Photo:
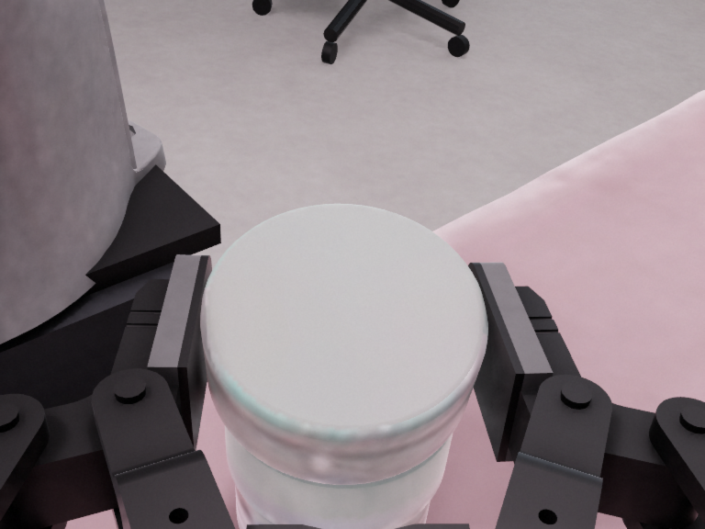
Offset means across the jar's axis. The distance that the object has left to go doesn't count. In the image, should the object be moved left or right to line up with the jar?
Right

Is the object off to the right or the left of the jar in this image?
The left

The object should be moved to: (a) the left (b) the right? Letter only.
b

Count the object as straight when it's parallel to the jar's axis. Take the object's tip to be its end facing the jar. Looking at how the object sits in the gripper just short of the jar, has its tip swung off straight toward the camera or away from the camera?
Its tip has swung 12° away from the camera.

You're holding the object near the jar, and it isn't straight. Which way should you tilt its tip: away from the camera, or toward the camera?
toward

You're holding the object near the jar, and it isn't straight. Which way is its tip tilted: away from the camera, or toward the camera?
away
